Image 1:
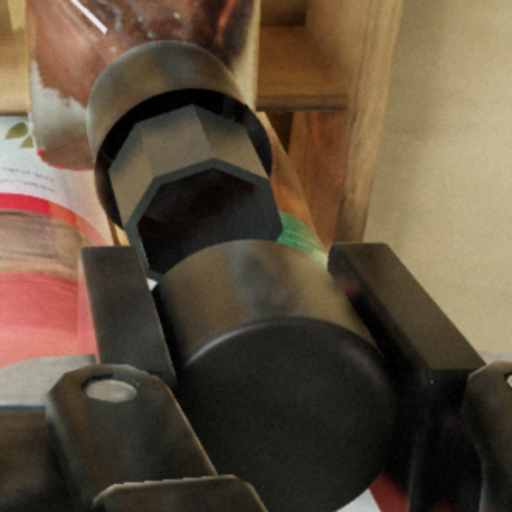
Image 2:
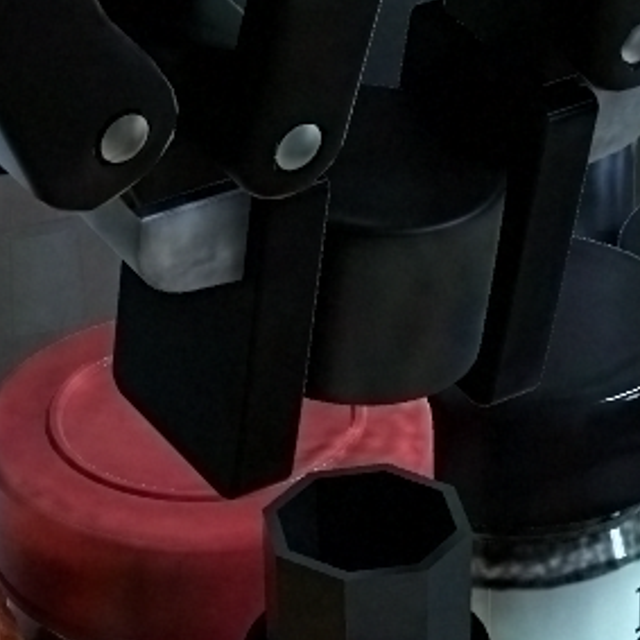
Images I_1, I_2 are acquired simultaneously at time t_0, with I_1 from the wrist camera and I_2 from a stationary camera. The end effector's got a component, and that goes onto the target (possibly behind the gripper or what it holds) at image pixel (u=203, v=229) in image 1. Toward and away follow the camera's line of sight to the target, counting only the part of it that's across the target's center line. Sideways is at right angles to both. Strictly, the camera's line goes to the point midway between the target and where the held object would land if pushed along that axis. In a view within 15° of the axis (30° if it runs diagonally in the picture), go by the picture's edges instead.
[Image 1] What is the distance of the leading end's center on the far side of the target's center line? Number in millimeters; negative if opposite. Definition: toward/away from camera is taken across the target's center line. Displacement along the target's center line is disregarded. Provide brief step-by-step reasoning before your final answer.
Image 1: leading end at (241, 337), target at (203, 229)
Image 2: leading end at (349, 327), target at (367, 519)
Let g be the gap along the axis, d the offset away from image 1's camera, and s the offset to the right in image 1
s ≈ -0.2 mm
In image 1 it looks 13.8 mm out along the axis: 0.55 g + 0.83 d = 13.8
In image 2 it looks 19.0 mm out along the axis: 0.83 g + 0.3 d - 0.48 s = 19.0
Solving: g = 22.0 mm, d = 2.0 mm
So: 2.0
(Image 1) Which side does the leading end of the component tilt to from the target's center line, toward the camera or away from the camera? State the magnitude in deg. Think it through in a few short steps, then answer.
If it were straight, the component would be seen about 38° from end-on
It's seen about 32° from end-on
Its back end leans 38 - 32 = 6° toward the camera, so its leading end points away from the camera
So: away, 6°
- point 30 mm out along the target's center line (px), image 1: (253, 365)
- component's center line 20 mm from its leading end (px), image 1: (278, 429)
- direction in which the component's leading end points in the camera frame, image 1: [-0.01, -0.40, 0.92]
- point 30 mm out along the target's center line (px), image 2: (363, 264)
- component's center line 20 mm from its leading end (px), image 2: (366, 155)
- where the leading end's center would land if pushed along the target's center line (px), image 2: (352, 513)
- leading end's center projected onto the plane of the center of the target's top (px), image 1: (205, 240)
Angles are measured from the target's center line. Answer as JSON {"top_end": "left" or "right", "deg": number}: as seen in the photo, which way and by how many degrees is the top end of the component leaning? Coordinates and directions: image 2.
{"top_end": "right", "deg": 5}
